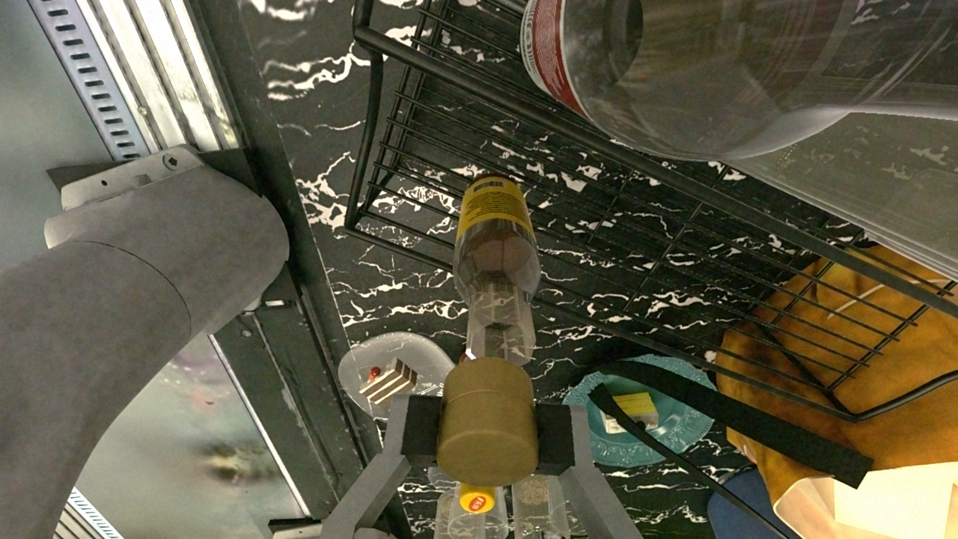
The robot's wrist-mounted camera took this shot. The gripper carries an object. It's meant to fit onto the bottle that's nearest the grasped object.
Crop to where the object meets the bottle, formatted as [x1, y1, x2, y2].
[380, 270, 600, 490]
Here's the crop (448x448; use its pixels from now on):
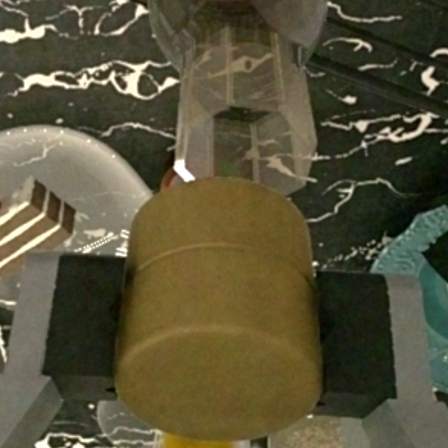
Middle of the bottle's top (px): (244, 156)
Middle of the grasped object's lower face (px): (219, 237)
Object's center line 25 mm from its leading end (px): (218, 383)
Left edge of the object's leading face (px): (129, 238)
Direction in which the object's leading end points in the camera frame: [0.02, -0.56, 0.83]
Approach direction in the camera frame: [0.02, -0.48, 0.88]
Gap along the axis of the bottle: 8.3 mm
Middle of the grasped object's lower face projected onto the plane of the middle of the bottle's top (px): (218, 202)
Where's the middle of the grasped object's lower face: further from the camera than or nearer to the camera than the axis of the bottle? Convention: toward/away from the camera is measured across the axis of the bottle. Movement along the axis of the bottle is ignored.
Further
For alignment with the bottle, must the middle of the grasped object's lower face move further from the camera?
No
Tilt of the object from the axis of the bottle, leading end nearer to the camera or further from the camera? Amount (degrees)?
Nearer, 5°
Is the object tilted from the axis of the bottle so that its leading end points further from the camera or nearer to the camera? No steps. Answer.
Nearer
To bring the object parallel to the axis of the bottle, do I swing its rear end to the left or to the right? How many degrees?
Right, 1°
